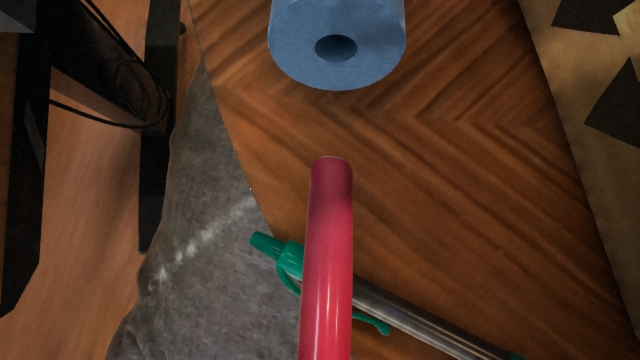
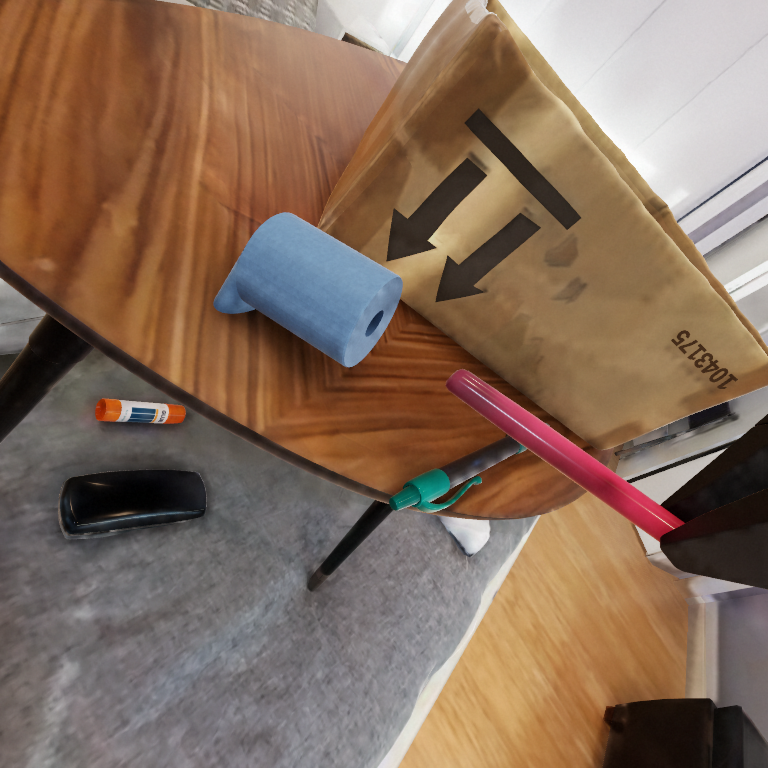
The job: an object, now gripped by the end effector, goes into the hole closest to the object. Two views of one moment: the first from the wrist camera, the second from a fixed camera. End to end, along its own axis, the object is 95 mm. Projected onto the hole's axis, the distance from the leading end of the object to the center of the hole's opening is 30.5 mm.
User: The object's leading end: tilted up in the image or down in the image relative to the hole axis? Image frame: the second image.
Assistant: up

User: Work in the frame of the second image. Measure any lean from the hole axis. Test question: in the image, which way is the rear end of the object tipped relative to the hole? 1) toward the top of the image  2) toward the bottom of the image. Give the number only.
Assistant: 2

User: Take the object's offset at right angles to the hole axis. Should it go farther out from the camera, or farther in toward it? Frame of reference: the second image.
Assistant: Farther in toward the camera, 1.6 mm.

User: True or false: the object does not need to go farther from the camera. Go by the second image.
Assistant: True
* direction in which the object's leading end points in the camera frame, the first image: [0.05, -0.94, 0.34]
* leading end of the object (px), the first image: [332, 158]
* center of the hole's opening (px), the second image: [374, 323]
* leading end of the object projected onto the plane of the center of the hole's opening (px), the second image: [373, 328]
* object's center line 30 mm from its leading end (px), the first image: [325, 293]
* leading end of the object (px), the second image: [449, 375]
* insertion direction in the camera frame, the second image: [-0.83, -0.53, 0.18]

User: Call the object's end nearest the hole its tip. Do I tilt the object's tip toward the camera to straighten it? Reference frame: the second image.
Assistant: No.
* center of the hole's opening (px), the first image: [335, 48]
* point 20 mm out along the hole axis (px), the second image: [424, 354]
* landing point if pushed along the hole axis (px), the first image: [336, 55]
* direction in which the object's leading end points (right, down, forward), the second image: [-0.80, -0.59, 0.12]
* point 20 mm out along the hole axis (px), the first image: [333, 114]
